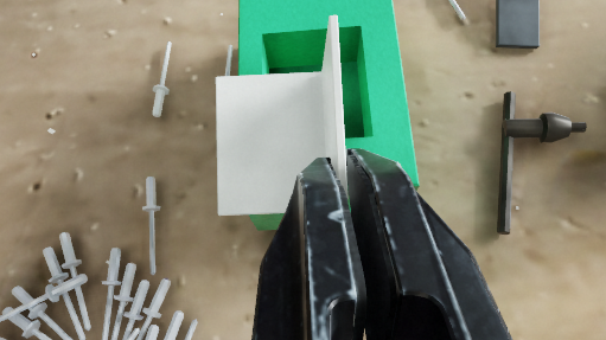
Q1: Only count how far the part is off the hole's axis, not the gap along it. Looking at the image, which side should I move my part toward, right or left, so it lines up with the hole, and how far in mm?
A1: Right, 15 mm

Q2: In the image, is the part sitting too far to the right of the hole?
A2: No

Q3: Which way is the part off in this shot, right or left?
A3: It's off to the left.

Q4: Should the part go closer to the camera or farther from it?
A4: Farther

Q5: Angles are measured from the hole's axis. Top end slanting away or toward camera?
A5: toward

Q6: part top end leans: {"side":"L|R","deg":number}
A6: {"side":"R","deg":2}
